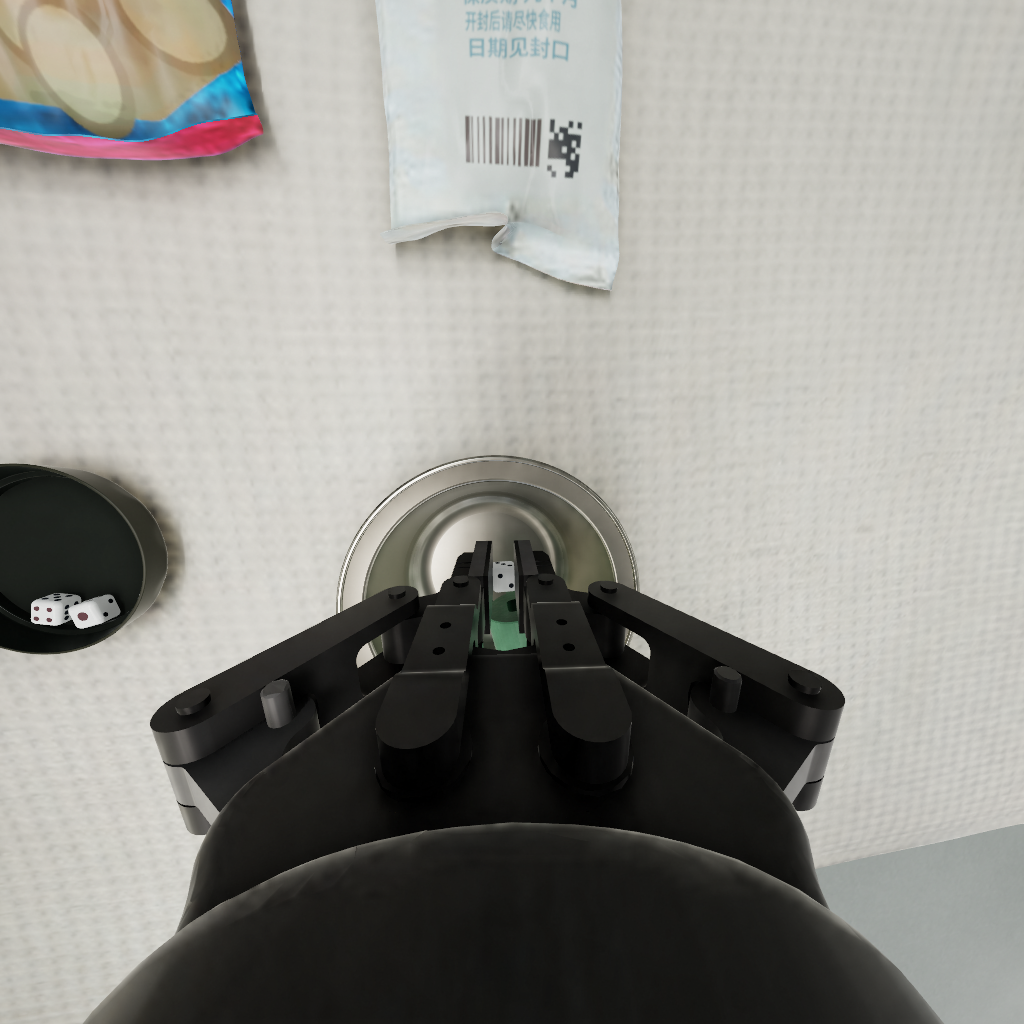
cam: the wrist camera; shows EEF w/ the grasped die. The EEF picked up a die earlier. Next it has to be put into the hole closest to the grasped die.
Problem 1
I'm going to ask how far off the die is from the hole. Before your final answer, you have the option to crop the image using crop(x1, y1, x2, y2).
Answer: crop(460, 550, 560, 650)
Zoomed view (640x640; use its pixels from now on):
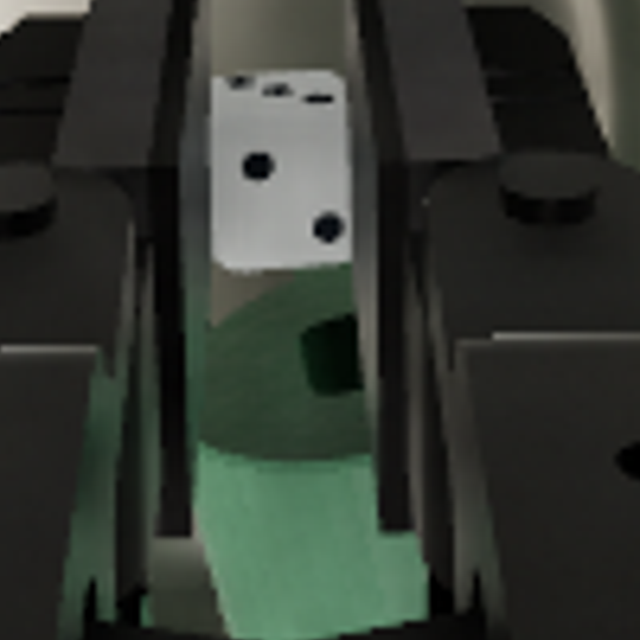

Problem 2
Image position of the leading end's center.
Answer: (281, 245)

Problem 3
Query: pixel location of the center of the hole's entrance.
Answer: (387, 340)

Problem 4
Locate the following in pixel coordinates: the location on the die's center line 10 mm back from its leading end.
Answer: (279, 107)

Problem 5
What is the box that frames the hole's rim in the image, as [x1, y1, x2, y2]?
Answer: [292, 282, 489, 403]

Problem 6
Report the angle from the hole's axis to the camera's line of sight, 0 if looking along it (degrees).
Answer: 65

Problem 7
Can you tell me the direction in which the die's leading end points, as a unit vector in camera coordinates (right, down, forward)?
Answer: [0.02, 0.98, 0.18]

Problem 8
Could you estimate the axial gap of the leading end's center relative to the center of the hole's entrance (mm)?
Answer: 9.5

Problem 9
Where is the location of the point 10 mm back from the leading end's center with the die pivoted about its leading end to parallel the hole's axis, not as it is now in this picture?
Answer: (246, 112)

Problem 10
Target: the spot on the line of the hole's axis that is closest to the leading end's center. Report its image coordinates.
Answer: (356, 218)

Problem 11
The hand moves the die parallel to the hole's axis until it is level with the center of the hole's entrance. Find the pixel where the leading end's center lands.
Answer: (314, 368)

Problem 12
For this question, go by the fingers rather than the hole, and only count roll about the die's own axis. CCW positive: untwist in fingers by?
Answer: -9°

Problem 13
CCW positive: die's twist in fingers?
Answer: +9°

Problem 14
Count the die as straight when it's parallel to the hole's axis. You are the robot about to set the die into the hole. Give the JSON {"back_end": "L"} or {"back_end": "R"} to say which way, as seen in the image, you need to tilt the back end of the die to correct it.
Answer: {"back_end": "L"}
